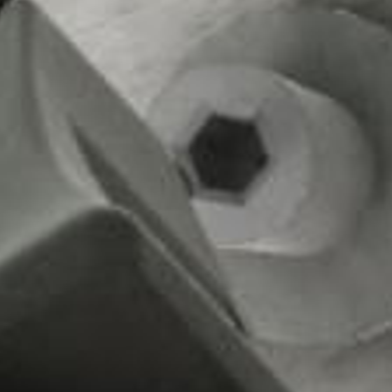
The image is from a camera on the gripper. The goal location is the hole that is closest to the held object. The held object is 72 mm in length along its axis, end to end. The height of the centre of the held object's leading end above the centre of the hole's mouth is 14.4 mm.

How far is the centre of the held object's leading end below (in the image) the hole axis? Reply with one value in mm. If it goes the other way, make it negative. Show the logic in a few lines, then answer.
Leading end at (182, 189), hole at (223, 151)
Gap along the axis ≈ 14.4 mm
Pushed straight in, it lands at (220, 197)
Its miss has a component of 45.1 px toward the bottom of the picture
Scale that way ≈ 8.51 px/mm
Offset = 45.1 / 8.51 = 5.3 mm
Answer: 5.3
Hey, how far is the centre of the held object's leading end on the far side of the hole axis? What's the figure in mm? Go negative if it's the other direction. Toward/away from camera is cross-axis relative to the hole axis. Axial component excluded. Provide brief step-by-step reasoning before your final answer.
Leading end at (182, 189), hole at (223, 151)
Gap along the axis ≈ 14.4 mm
Pushed straight in, it lands at (220, 197)
Its miss has a component of 6.1 px to the near side
Scale that way ≈ 8.02 px/mm
Offset = 6.1 / 8.02 = 0.8 mm
Answer: -0.8
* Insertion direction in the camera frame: [0.37, 0.27, 0.89]
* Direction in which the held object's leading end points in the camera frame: [0.37, 0.17, 0.91]
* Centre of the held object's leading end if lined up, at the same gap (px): (185, 141)
